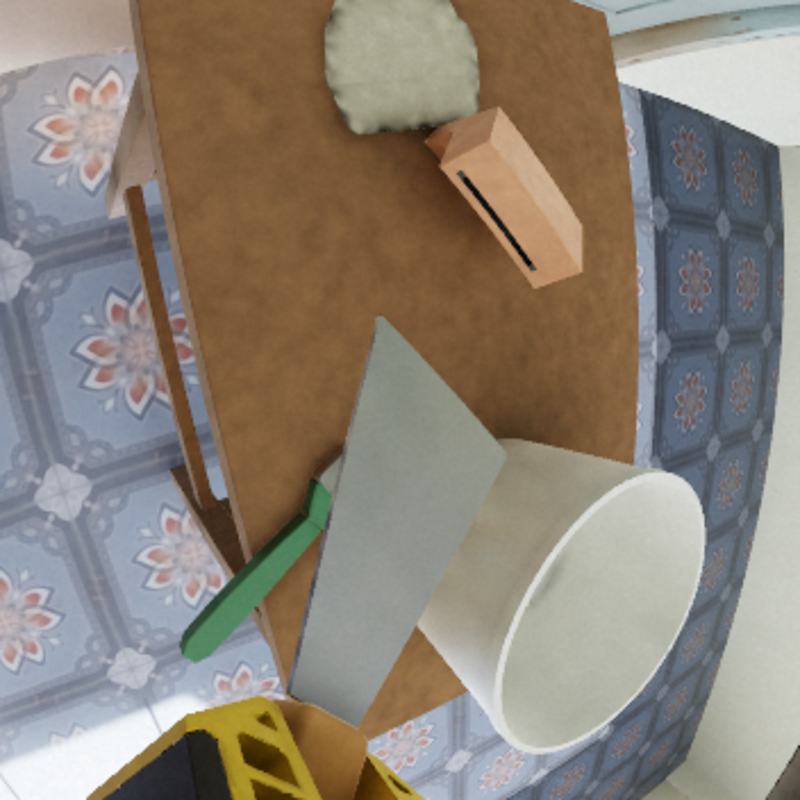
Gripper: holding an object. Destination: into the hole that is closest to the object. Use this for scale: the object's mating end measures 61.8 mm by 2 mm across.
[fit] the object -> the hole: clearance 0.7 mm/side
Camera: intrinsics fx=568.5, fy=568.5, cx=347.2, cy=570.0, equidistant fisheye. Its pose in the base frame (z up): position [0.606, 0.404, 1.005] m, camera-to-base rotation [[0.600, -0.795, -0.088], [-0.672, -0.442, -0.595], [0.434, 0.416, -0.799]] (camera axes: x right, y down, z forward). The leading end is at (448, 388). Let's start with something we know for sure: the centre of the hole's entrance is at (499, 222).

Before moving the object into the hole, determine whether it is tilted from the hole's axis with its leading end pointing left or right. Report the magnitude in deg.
right, 4.3°

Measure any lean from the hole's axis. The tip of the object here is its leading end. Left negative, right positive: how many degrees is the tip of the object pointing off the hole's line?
4.3°

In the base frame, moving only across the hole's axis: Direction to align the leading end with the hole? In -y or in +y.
-y

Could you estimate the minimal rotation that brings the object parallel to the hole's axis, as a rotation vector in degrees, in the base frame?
[3, 0, 5]

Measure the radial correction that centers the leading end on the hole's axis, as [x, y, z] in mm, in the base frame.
[-12.3, -30.4, -19.7]

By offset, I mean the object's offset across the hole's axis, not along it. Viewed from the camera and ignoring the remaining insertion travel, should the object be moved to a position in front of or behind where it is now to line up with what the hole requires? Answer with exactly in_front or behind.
behind

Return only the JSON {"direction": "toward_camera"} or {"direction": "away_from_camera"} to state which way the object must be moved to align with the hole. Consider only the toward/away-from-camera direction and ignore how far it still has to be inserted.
{"direction": "away_from_camera"}

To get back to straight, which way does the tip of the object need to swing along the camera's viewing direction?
Toward the camera

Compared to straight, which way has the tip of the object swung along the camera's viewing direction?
Away from the camera

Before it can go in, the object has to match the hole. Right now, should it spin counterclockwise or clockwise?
clockwise

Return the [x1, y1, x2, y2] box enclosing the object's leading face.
[376, 313, 508, 454]

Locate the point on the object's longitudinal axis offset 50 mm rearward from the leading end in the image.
(397, 524)

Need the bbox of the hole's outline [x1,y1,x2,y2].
[461, 176, 533, 266]

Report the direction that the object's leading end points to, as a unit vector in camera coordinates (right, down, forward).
[0.35, -0.85, 0.40]

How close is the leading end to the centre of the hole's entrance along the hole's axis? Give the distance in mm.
158.8 mm

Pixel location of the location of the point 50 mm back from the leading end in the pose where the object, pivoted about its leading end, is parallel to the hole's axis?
(410, 535)

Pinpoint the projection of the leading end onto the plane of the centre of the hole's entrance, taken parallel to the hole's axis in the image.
(503, 160)
